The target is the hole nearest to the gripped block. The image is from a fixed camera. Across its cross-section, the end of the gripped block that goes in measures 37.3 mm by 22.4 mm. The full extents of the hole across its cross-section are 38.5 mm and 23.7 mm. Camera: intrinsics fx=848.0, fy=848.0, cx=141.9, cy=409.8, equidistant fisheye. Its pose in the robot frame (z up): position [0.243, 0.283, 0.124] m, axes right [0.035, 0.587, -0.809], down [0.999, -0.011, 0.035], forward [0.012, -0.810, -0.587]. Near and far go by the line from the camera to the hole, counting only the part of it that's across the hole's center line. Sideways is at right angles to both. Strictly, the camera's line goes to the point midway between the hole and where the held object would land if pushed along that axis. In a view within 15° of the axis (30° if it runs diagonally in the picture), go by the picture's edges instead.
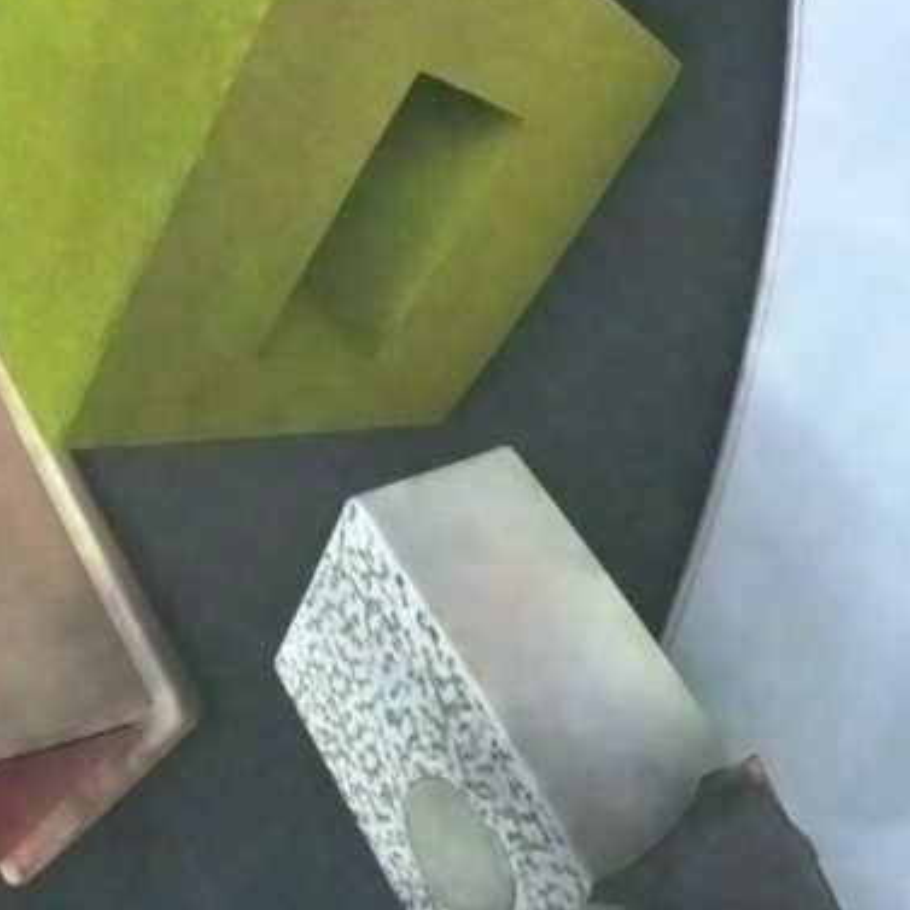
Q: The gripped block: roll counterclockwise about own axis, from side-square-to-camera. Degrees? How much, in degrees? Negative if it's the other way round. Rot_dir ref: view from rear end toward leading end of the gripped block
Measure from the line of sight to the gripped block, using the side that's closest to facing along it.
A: -34.1

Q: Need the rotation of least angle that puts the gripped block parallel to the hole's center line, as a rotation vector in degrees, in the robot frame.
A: [-3, 3, 1]
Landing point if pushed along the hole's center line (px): x=275, y=422
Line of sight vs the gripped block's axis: 68.9°

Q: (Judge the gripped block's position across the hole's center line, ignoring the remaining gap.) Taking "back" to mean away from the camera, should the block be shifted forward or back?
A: forward

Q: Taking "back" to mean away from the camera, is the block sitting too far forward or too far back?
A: too far back
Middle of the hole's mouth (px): x=396, y=235

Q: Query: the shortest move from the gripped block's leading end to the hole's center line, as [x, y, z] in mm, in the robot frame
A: [-22.0, 20.9, -0.8]
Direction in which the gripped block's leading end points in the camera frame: [-0.38, -0.69, 0.62]
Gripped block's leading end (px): x=382, y=562

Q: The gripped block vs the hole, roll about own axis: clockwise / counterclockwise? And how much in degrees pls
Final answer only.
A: Counterclockwise, 19.2°

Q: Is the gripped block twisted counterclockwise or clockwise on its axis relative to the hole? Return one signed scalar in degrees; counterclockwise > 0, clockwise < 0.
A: +19.2
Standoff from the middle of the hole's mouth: 24.6 mm

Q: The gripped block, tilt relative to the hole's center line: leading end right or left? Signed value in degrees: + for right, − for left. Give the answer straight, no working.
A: +2.7

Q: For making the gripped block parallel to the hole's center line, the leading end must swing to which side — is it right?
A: No

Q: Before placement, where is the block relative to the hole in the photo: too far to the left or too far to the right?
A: It's too far to the left.

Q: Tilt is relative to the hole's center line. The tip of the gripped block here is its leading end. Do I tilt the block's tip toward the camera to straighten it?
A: Yes.
